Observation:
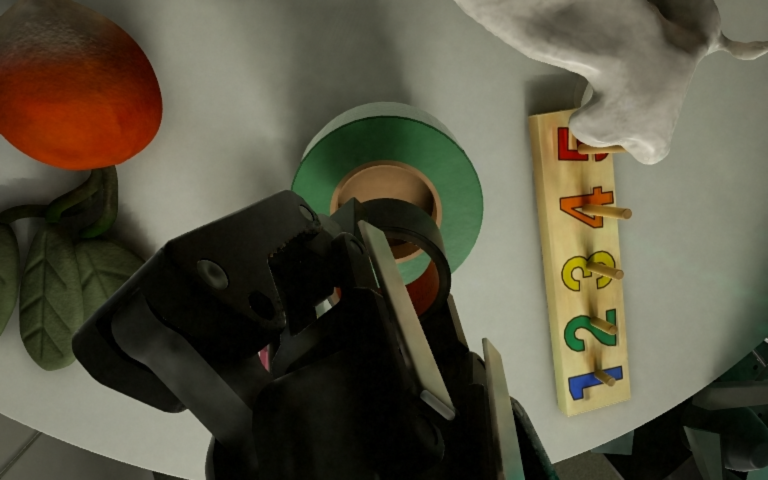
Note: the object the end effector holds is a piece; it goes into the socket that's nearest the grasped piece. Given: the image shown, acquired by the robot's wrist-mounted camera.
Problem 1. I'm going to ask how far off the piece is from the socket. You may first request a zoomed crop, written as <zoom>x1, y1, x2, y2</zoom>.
<zoom>310, 140, 550, 380</zoom>
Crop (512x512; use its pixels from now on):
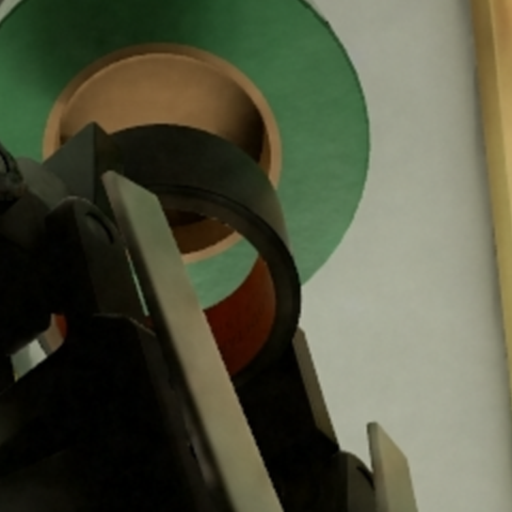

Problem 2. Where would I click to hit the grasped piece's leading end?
(163, 234)

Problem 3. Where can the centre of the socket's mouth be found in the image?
(162, 159)

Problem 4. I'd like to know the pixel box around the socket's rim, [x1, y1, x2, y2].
[54, 54, 270, 255]

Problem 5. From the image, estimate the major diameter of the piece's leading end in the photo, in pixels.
243 px

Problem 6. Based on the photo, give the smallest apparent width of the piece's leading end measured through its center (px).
210 px

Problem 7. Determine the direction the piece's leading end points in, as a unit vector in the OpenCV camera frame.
[-0.01, -0.48, 0.88]

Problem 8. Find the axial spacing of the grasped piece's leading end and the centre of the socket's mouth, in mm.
32 mm

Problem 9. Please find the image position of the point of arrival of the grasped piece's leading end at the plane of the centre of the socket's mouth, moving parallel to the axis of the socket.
(161, 172)

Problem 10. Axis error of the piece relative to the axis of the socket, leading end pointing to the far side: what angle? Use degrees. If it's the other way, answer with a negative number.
-4

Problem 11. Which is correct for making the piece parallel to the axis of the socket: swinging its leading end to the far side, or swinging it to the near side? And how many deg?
far side, 4°

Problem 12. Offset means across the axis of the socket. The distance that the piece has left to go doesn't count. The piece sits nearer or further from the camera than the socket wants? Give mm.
Further, 3 mm.

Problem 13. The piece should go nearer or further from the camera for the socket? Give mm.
Nearer, 3 mm.
